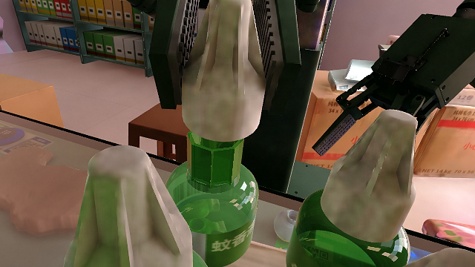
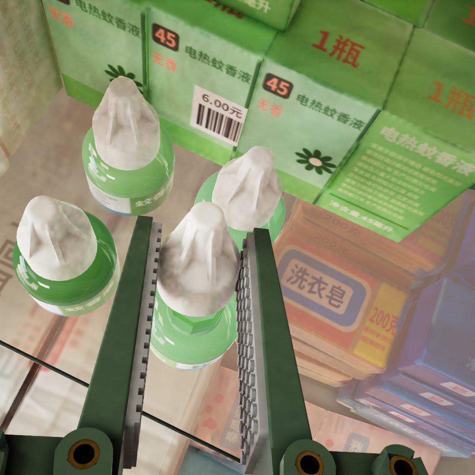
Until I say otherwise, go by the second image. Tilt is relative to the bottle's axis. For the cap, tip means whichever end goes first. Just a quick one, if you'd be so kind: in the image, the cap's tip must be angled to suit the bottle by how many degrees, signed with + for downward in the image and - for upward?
-14°

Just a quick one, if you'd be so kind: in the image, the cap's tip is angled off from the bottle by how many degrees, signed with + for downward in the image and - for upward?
+14°

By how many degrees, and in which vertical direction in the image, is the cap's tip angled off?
14° down

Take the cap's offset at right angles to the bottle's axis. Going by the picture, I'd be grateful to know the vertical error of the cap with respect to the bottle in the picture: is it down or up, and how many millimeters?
Up, 3 mm

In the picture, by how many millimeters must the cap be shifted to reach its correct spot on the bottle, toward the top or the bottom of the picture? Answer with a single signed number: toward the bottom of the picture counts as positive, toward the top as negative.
+3 mm

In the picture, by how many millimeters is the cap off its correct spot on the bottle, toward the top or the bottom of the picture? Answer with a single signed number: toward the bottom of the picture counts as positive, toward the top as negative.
-3 mm

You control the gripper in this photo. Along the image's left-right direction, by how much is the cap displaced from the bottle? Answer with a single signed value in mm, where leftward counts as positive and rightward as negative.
+2 mm

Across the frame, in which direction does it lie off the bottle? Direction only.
left
